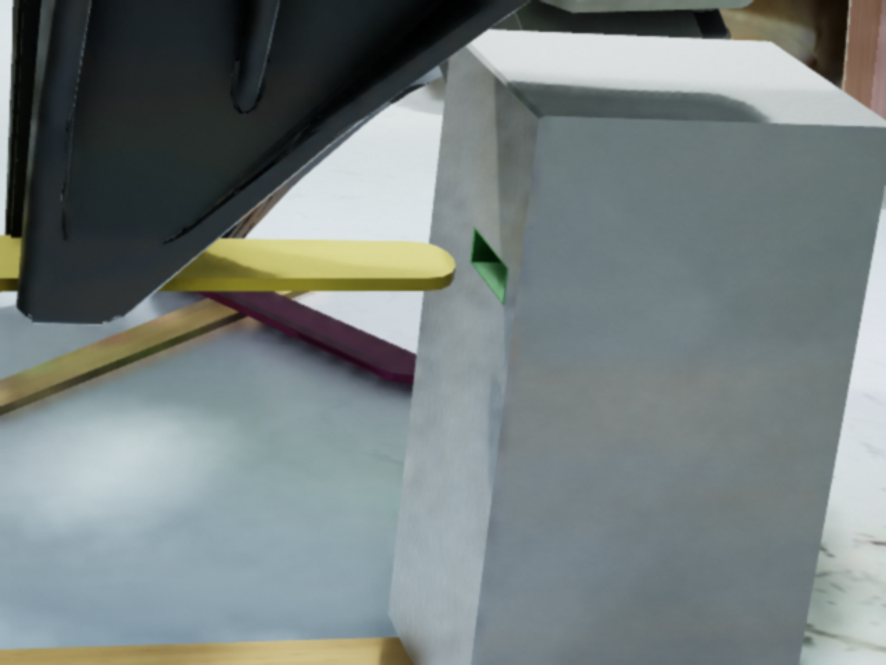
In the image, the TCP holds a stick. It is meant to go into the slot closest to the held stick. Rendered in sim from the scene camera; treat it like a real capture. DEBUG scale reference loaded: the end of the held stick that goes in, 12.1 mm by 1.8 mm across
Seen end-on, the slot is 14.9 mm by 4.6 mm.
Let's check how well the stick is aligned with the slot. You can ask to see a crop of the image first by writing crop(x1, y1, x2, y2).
crop(150, 80, 550, 480)
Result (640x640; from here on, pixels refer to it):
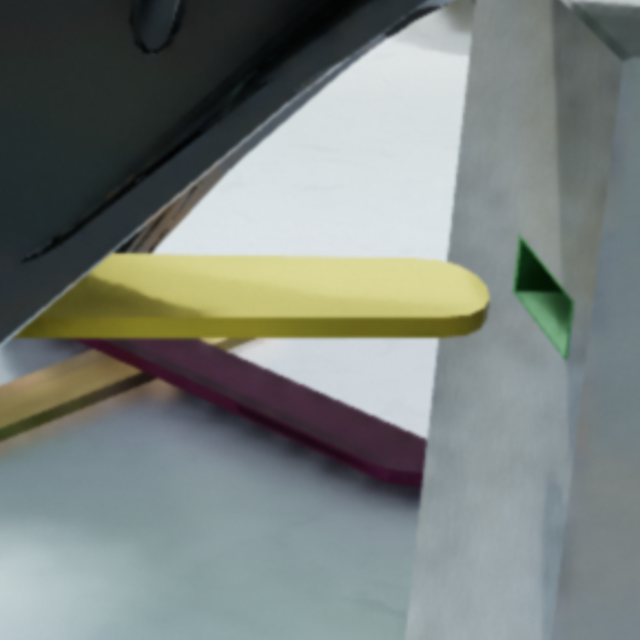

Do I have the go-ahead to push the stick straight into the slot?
No. Turn the stick 4.2° counterclockwise, as seen from its tail end. Then slide it straight in.
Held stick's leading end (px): (485, 296)
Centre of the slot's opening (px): (542, 296)
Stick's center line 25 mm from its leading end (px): (181, 294)
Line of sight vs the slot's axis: 73.0°
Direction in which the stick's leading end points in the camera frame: [0.96, 0.00, 0.29]
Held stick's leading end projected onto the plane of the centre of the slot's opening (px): (542, 297)
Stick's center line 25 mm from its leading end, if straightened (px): (180, 292)
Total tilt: 1.3°
